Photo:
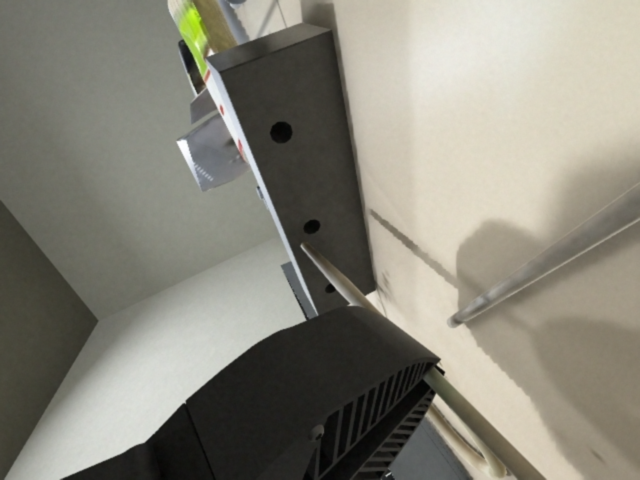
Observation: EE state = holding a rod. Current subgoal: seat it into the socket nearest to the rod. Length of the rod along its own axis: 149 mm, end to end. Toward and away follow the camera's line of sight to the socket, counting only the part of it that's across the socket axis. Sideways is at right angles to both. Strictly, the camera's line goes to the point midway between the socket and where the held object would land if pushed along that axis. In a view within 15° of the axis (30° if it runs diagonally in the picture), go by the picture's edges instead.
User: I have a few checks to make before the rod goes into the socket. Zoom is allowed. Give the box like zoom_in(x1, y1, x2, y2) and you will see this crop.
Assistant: zoom_in(250, 190, 350, 290)
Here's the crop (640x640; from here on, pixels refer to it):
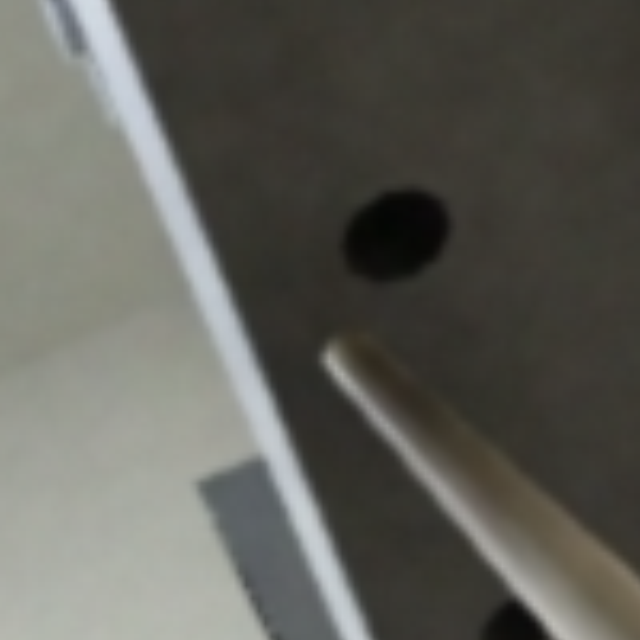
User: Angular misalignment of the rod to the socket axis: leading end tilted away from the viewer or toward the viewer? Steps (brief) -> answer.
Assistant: Leading end at (347, 352)
30 mm back along its center line: (540, 551)
If it were straight, that would be at (511, 606)
The difference has a component of 24.5 px toward the viewer
At about 9.23 px/mm, that's 24.5 / 9.23 = 2.7 mm
Its back end leans asin(2.7 / 30) = 5° that way, so its leading end points away from the viewer
Answer: Away
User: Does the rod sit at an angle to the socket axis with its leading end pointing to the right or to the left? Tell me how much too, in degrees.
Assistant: 7° left
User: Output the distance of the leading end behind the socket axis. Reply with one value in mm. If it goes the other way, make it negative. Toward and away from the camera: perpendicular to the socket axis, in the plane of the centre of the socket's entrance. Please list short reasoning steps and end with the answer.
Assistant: Leading end at (347, 352), socket at (396, 236)
Gap along the axis ≈ 3.6 mm
Pushed straight in, it lands at (330, 326)
Its miss has a component of 36.7 px away from the viewer
Scale that way ≈ 9.34 px/mm
Offset = 36.7 / 9.34 = 3.9 mm
Answer: 3.9
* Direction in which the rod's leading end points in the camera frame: [-0.47, -0.44, 0.77]
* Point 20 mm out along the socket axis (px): (505, 386)
